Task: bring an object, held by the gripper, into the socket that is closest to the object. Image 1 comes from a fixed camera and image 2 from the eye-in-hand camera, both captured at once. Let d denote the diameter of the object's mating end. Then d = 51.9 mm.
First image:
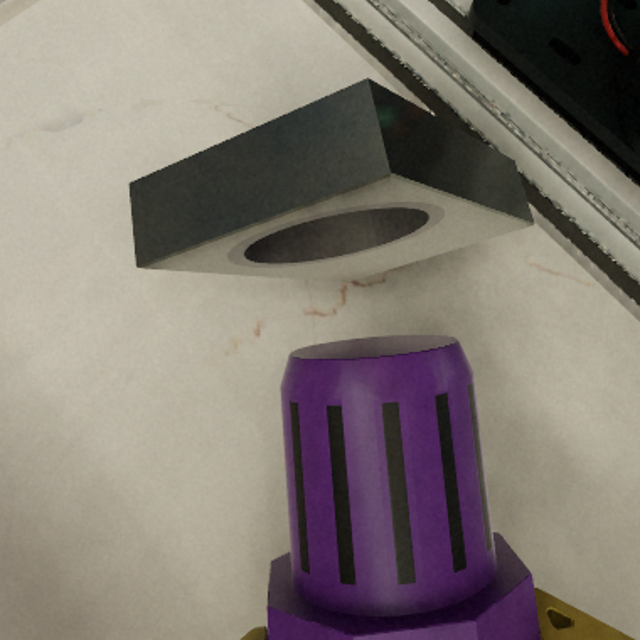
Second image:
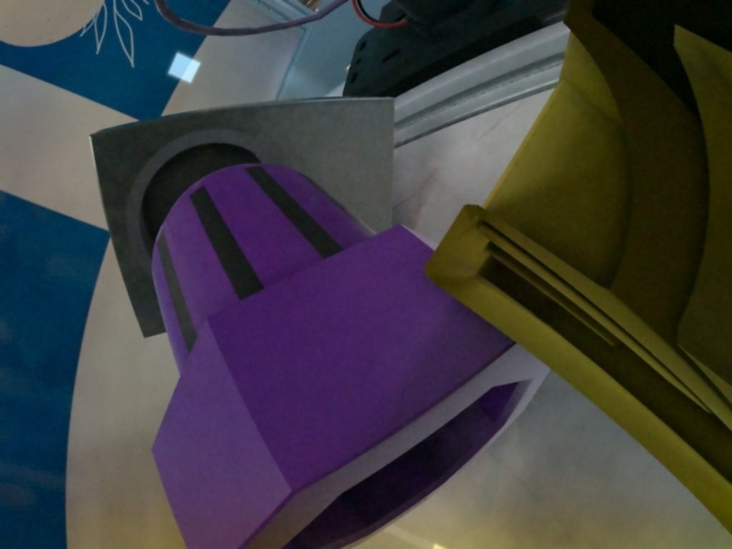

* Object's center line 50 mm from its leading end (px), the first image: (392, 549)
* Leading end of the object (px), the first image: (373, 345)
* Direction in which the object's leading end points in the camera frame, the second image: [-0.55, -0.56, 0.61]
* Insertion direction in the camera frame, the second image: [-0.48, -0.43, 0.77]
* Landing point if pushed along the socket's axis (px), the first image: (350, 237)
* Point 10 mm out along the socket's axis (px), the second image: (218, 228)
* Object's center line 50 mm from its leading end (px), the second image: (329, 376)
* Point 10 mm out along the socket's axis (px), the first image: (344, 272)
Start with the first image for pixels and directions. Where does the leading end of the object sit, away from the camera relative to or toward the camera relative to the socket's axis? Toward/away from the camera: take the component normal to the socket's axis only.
Away
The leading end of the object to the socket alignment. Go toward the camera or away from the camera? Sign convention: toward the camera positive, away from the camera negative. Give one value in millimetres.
2.6
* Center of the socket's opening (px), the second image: (214, 219)
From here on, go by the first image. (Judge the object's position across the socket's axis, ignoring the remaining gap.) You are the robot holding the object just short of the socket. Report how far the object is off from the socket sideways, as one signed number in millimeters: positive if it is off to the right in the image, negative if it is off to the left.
+3.7 mm
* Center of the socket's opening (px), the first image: (337, 238)
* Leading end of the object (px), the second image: (240, 242)
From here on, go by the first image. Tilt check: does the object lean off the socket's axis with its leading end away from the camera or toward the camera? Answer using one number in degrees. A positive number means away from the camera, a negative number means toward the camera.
-10.4
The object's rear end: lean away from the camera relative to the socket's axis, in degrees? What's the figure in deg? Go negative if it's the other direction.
10.4
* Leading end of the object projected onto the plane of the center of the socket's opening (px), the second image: (224, 211)
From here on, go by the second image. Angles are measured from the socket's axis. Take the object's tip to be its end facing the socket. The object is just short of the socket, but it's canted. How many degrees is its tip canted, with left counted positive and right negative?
+2.8°
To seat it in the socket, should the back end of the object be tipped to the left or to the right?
left
